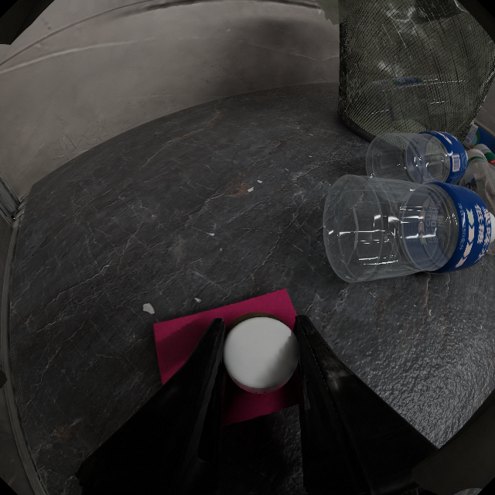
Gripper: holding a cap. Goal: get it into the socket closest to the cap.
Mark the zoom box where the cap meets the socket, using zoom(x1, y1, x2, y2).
zoom(190, 290, 370, 470)
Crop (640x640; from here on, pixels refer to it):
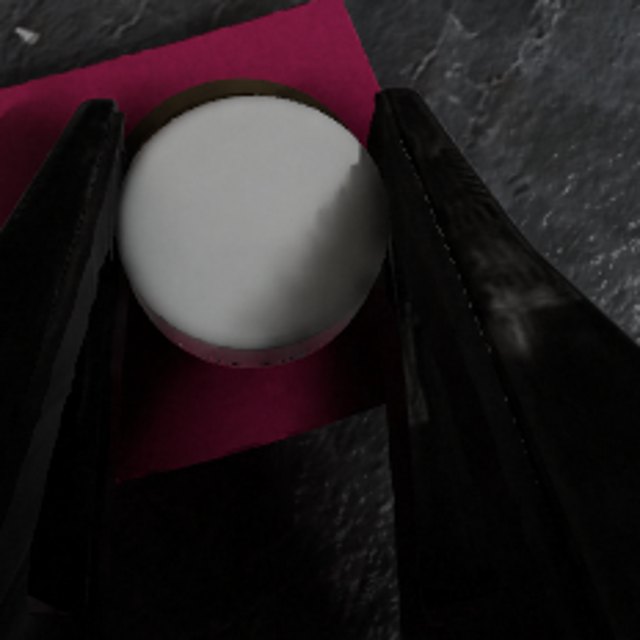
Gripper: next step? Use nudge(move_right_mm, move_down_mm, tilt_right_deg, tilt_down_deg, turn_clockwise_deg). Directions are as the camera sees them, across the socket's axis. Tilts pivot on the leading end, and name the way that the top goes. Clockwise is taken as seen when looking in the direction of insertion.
nudge(-1.4, -8.1, 0, 6, 0)
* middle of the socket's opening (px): (240, 201)
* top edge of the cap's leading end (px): (249, 141)
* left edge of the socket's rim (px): (121, 202)
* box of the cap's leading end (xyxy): [130, 141, 373, 368]
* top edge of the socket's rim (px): (238, 93)
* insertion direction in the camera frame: [0.05, 0.60, 0.80]
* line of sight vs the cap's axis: 14°
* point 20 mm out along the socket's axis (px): (238, 165)
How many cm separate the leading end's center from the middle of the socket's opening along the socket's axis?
Can't tell exactly when looking along the axis: about 0.00 to 1.10 cm. A look from the side would settle it.
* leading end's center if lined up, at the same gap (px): (239, 189)
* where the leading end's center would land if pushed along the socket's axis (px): (251, 259)
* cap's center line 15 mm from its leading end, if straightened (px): (252, 230)
